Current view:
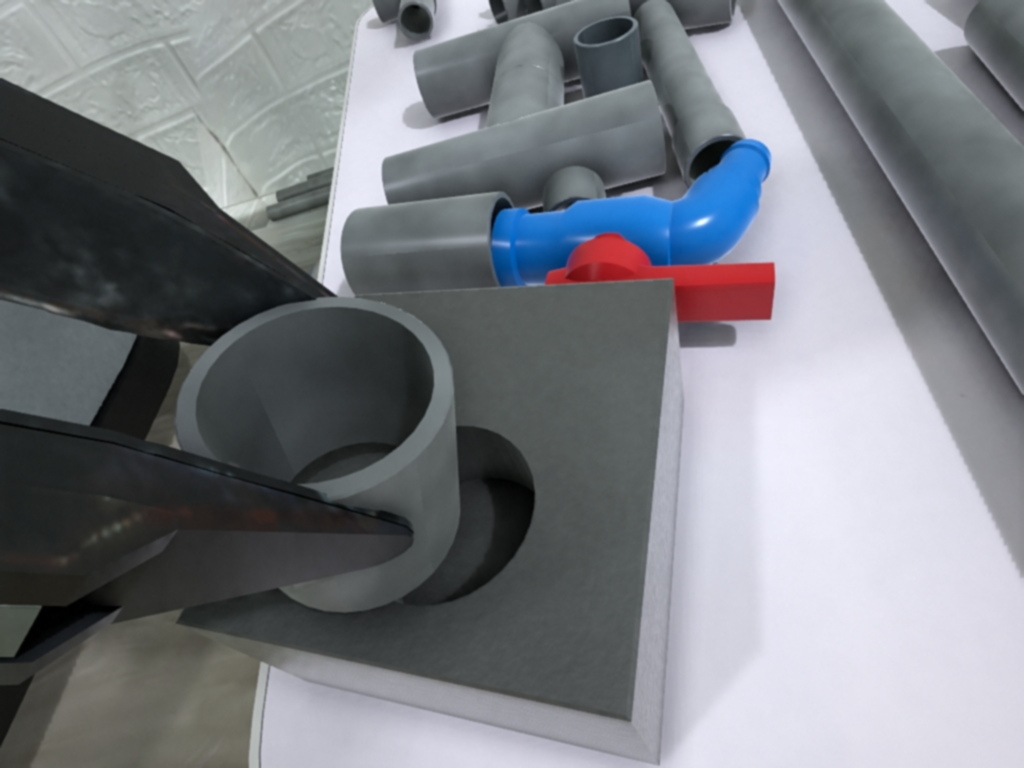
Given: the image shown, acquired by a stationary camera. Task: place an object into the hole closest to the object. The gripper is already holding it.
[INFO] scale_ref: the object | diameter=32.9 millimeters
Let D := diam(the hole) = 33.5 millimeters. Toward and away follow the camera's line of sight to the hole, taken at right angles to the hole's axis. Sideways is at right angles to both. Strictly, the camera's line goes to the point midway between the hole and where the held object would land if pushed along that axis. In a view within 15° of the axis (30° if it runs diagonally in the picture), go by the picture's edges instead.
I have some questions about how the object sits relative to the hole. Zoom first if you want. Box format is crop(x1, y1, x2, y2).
crop(150, 248, 670, 768)
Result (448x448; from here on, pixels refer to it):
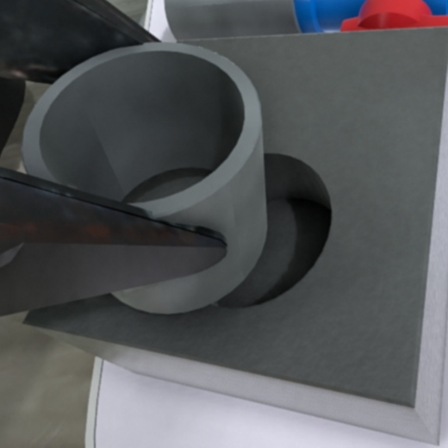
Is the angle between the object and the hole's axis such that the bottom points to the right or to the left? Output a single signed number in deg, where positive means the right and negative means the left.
-14
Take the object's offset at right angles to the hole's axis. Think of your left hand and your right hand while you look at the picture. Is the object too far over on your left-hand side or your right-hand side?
It's too far over on the left-hand side.
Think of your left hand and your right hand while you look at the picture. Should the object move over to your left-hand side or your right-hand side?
It should move over to the right-hand side.
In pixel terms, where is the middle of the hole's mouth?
(250, 222)
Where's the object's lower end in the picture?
(181, 227)
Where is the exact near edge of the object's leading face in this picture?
(230, 292)
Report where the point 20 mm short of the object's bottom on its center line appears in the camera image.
(162, 169)
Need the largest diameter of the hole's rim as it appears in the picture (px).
173
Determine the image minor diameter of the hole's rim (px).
138
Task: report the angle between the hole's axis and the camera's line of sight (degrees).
36
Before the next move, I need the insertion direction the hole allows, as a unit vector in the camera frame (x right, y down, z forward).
[0.27, 0.62, 0.74]
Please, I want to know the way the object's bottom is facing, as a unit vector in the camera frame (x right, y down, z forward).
[-0.04, 0.65, 0.76]
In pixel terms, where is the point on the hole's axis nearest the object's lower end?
(239, 208)
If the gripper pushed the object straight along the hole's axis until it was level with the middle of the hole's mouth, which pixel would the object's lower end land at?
(195, 240)
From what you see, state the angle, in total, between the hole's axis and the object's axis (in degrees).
18
